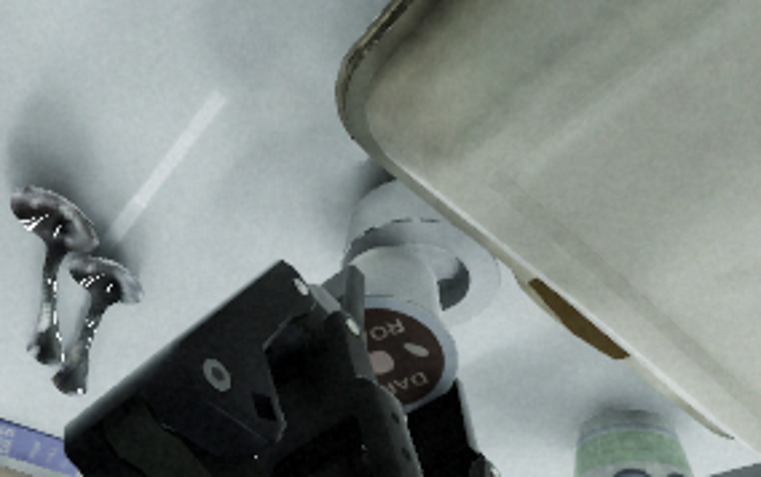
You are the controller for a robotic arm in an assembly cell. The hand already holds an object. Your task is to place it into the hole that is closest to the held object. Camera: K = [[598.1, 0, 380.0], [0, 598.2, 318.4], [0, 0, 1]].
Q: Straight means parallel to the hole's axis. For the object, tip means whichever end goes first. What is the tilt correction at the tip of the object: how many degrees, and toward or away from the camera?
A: 15° toward the camera
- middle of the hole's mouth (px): (419, 280)
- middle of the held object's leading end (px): (389, 288)
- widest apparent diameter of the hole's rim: 101 px
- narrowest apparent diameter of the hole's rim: 69 px
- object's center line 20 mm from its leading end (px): (385, 318)
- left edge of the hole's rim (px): (368, 274)
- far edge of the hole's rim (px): (414, 313)
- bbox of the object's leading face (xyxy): [342, 246, 437, 326]
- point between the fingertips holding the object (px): (386, 340)
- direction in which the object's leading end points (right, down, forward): [0.09, -0.58, 0.81]
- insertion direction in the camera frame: [0.12, -0.77, 0.63]
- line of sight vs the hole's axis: 47°
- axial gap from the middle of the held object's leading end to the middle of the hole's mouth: 5.8 mm
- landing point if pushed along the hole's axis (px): (391, 277)
